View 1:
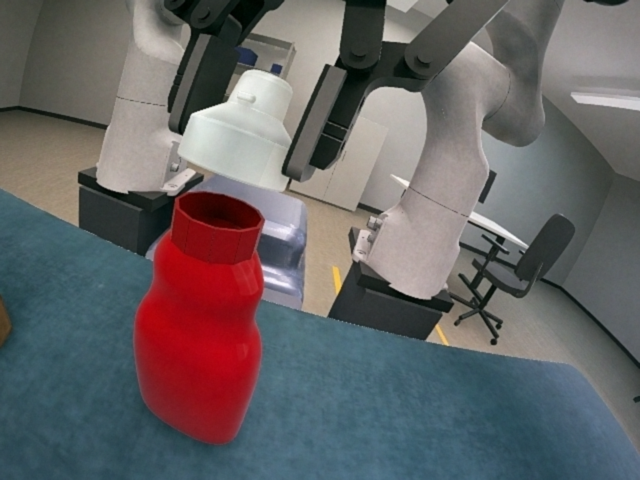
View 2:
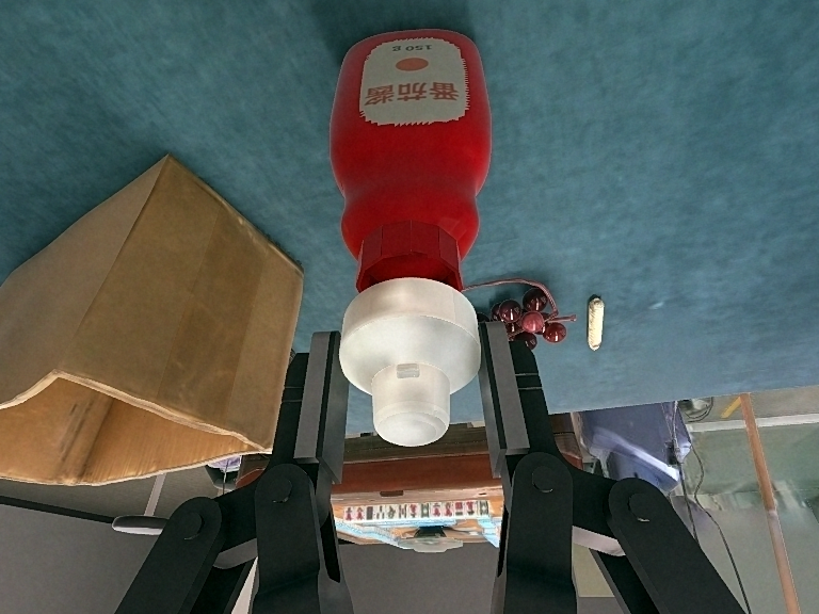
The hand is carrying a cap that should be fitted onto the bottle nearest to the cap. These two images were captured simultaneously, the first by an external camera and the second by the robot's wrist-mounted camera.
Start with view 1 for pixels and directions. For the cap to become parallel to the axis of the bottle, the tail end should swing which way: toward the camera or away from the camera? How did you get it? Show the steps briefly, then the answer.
If it were straight, the cap would be seen about 76° from end-on
It's seen about 84° from end-on
Its tail end leans 84 - 76 = 8° away from the camera, so its leading end points toward the camera
Final answer: toward
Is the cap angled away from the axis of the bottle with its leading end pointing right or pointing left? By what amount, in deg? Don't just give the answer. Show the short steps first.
Leading end at (230, 170)
30 mm back along its center line: (263, 93)
If it were straight, that would be at (256, 90)
The difference has a component of 7.9 px right
At about 2.84 px/mm, that's 7.9 / 2.84 = 2.8 mm
Its tail end leans asin(2.8 / 30) = 5° that way, so its leading end points left
Final answer: left, 5°
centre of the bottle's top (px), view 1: (220, 208)
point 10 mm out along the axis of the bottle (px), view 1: (226, 184)
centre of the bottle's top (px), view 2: (409, 287)
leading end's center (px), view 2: (410, 326)
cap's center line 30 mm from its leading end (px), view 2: (411, 410)
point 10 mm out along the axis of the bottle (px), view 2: (408, 311)
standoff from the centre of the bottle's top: 15.3 mm
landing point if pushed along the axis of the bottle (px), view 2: (410, 287)
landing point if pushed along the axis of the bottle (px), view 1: (221, 209)
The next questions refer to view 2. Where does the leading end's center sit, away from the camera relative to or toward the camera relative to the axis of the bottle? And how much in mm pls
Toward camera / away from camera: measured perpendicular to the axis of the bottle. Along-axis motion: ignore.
0.0 mm
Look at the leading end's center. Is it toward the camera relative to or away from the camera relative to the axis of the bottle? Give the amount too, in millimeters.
0.0 mm
